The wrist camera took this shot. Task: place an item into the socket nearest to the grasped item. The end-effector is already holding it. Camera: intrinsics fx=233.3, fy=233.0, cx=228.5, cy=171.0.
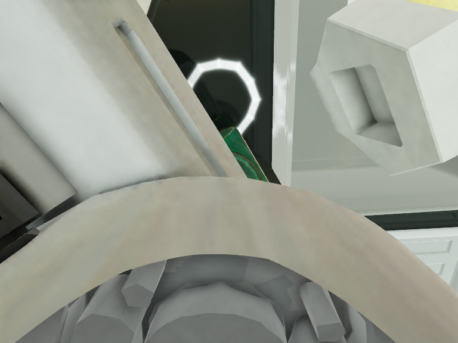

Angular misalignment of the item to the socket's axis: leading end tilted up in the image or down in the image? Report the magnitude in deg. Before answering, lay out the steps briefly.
Leading end at (254, 157)
10 mm back along its center line: (241, 165)
If it were straight, that would be at (241, 165)
The difference has a component of 0.0 px up in the image
At about 1.47 px/mm, that's 0.0 / 1.47 = 0.0 mm
Its tail end leans asin(0.0 / 10) = 0° that way
Answer: 0°

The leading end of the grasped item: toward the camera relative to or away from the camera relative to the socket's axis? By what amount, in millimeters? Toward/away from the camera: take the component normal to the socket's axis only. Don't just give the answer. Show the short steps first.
Leading end at (254, 157), socket at (361, 106)
Gap along the axis ≈ 77.0 mm
Pushed straight in, it lands at (360, 95)
Its miss has a component of 4.8 px toward the camera
Scale that way ≈ 0.79 px/mm
Offset = 4.8 / 0.79 = 6.1 mm
Answer: toward, 6.1 mm

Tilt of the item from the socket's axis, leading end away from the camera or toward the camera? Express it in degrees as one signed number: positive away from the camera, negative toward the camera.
0

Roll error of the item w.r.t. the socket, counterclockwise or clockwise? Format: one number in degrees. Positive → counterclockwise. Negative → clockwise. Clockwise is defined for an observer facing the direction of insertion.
1

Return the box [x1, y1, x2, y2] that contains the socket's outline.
[327, 63, 404, 148]

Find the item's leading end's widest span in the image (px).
74 px

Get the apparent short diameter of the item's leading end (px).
1 px

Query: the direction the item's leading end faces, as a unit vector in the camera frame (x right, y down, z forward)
[0.85, -0.50, -0.13]

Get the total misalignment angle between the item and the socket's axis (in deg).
0°

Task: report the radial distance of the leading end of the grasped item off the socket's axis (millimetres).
8.7 mm
